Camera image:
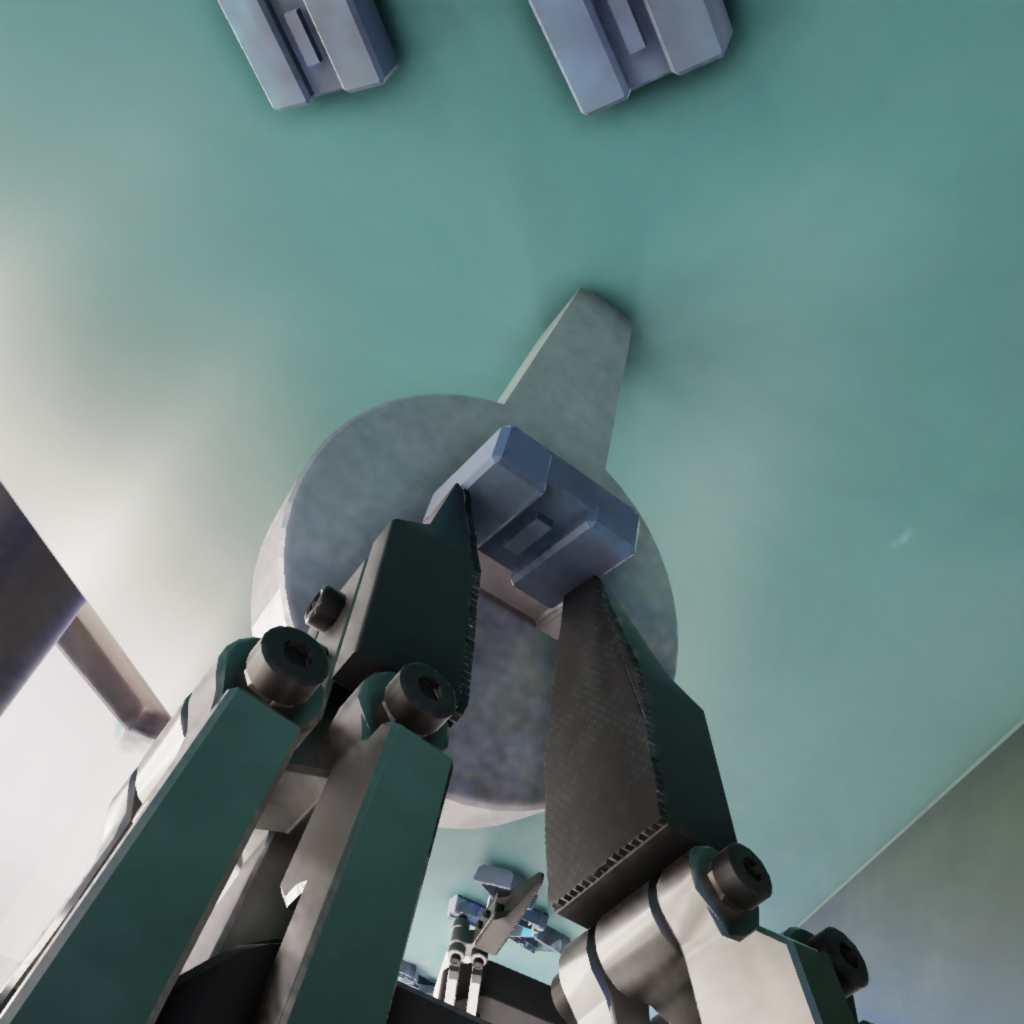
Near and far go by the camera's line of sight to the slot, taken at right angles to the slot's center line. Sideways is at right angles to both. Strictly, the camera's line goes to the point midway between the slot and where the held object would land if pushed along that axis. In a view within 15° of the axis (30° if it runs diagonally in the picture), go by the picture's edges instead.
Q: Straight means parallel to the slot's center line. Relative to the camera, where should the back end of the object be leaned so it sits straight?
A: Toward the camera

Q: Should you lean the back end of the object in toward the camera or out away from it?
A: toward

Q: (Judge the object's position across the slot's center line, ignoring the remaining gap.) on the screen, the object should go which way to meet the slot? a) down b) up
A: a

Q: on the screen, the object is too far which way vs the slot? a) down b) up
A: b

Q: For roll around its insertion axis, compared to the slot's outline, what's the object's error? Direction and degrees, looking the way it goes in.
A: Counterclockwise 2°

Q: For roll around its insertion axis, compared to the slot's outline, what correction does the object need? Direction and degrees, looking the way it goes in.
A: Clockwise 2°

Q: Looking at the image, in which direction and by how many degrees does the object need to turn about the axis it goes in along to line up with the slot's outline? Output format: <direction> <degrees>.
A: clockwise 2
